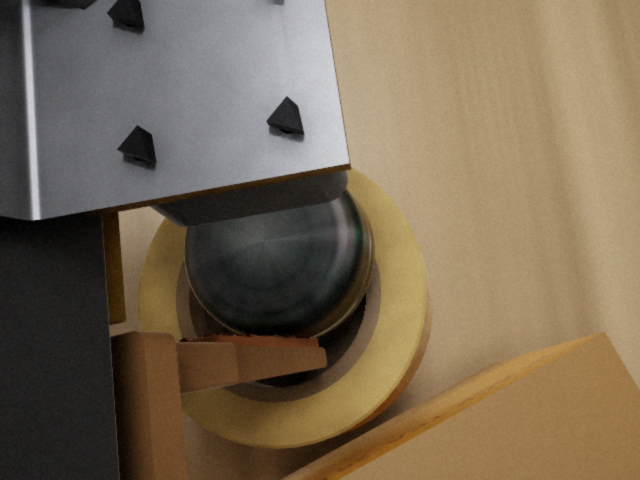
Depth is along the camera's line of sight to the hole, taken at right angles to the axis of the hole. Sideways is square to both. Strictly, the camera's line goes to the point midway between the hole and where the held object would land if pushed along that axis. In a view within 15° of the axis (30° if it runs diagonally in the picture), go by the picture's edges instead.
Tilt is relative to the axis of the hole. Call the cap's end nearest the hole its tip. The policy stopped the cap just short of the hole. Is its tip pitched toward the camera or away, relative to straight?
Its tip is pitched toward the camera.
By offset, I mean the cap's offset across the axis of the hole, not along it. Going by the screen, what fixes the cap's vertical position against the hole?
Bring it lower
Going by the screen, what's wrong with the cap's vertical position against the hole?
It's high
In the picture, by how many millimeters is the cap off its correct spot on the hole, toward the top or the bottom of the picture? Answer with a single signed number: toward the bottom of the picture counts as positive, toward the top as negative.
-10 mm
